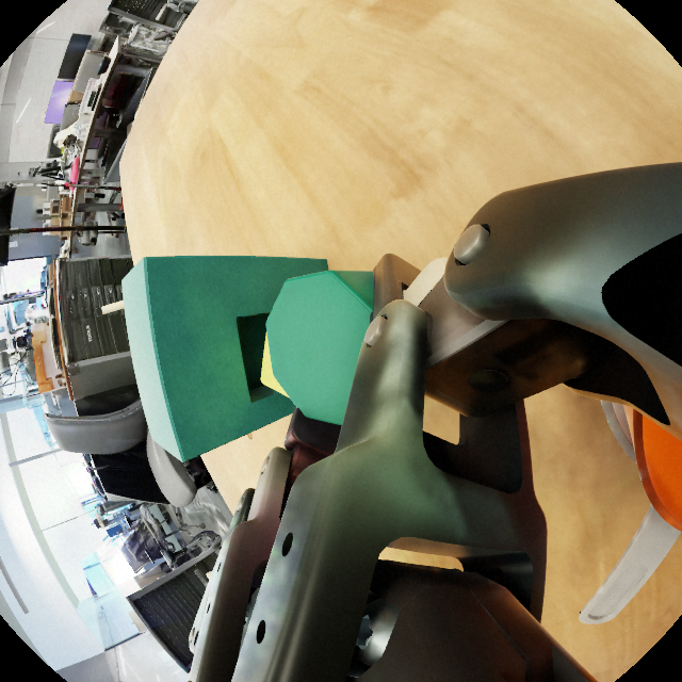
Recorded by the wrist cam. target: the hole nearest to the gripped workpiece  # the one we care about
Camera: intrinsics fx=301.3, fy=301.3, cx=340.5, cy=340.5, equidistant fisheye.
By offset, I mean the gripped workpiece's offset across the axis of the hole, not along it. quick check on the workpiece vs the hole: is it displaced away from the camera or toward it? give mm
toward the camera, 20.4 mm

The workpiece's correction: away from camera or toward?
Away from the camera.

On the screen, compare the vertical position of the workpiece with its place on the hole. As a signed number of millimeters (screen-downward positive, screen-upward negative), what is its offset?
-4.6 mm

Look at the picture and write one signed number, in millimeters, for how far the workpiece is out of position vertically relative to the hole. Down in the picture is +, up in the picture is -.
-4.6 mm

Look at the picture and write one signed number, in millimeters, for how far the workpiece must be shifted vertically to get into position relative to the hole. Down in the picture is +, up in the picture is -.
+4.6 mm

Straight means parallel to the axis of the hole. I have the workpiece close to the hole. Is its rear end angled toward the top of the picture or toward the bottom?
Bottom

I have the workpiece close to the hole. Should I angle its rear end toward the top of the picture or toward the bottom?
Top
